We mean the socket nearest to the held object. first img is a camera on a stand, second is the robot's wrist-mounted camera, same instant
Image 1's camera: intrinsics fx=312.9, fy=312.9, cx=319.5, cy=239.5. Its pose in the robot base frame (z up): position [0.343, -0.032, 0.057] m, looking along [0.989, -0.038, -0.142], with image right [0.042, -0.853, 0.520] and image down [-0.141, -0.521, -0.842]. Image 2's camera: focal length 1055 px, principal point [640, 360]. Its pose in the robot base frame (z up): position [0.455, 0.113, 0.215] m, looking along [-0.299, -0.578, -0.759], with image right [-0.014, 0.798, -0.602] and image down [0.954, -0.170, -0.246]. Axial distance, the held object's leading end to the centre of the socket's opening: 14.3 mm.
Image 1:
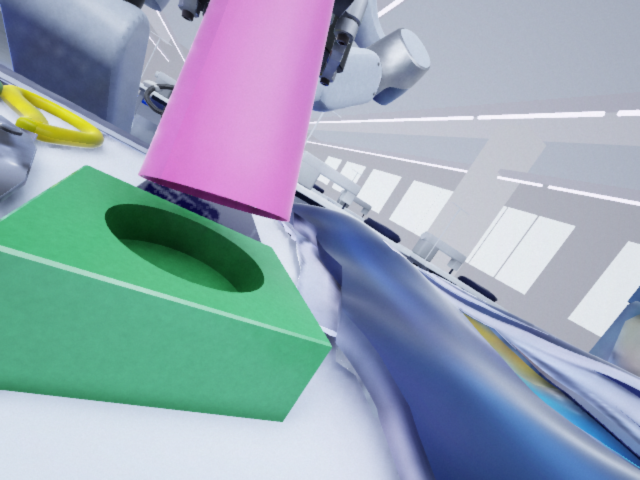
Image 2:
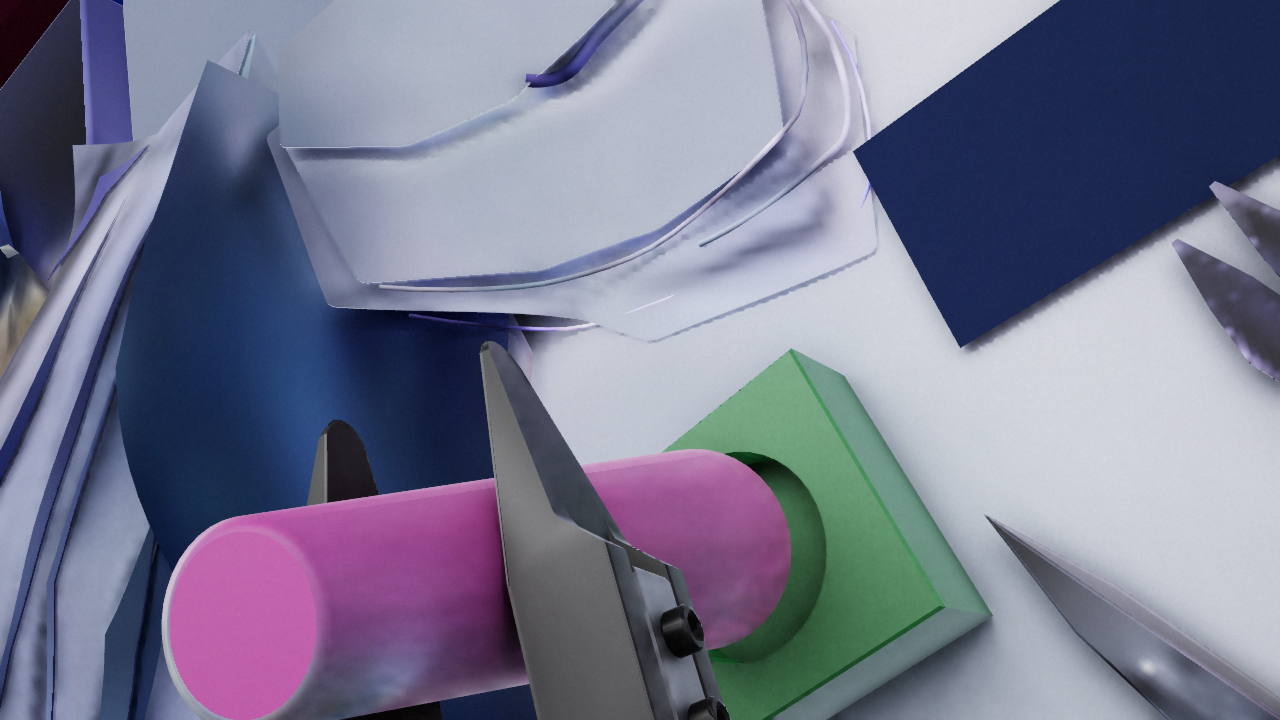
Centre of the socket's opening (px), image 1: [194, 245]
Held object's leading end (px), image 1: [219, 201]
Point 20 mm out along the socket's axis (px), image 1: [228, 182]
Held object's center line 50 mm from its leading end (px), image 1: [270, 28]
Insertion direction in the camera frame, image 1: [-0.52, 0.84, 0.14]
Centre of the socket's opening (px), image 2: [732, 554]
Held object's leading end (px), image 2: [693, 548]
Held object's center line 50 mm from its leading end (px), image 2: [593, 566]
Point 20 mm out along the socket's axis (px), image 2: [677, 544]
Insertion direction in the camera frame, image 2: [0.60, 0.25, 0.76]
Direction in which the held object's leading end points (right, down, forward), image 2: [0.36, 0.11, 0.93]
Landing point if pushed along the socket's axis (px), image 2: [732, 555]
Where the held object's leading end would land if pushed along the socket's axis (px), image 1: [194, 245]

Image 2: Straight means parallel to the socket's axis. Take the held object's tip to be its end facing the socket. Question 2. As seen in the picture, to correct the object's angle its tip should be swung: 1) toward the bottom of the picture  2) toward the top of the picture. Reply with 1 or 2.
1

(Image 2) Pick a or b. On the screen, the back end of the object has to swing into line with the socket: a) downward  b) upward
b

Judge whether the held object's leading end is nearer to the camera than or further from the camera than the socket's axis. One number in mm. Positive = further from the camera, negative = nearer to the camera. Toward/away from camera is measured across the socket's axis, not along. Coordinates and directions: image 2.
0.0

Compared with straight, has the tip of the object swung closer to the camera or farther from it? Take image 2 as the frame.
farther

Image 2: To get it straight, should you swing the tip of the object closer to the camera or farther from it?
closer
